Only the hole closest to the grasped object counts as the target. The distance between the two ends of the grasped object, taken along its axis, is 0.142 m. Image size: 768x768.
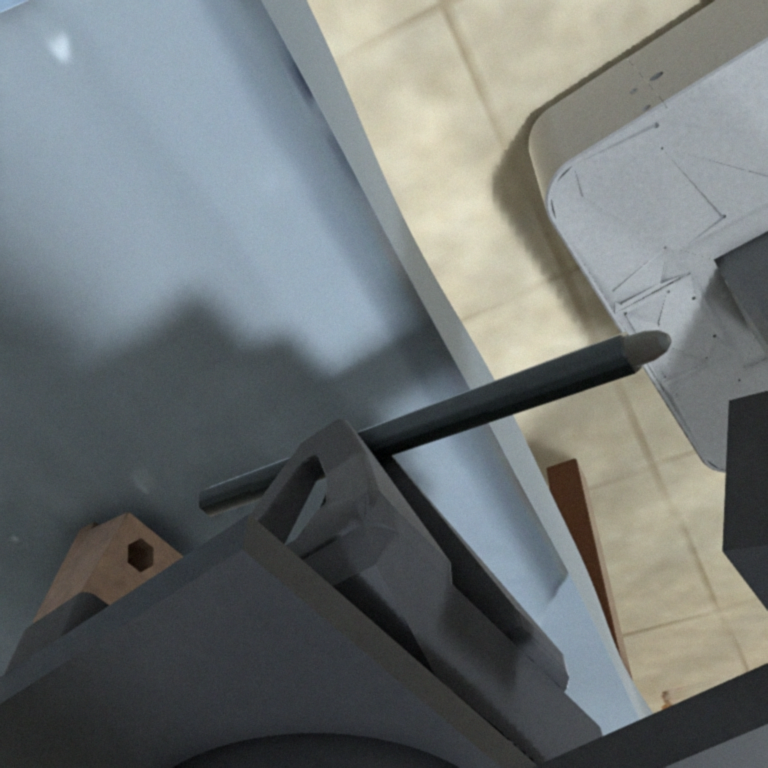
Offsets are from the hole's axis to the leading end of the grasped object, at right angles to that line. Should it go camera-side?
No.
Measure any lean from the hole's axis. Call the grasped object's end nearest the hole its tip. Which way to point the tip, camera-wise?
Toward the camera.
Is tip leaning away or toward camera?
away
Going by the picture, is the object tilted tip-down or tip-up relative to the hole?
tip-up
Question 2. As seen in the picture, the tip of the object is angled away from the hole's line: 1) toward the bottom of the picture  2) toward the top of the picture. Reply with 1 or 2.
2
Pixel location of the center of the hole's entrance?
[140, 555]
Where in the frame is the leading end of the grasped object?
[209, 502]
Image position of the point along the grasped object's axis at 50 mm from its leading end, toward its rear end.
[326, 460]
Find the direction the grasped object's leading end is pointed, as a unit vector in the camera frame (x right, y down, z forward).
[-0.74, 0.30, 0.61]
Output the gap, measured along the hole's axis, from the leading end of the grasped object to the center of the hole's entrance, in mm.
42 mm
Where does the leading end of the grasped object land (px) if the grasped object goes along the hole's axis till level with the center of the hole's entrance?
[124, 539]
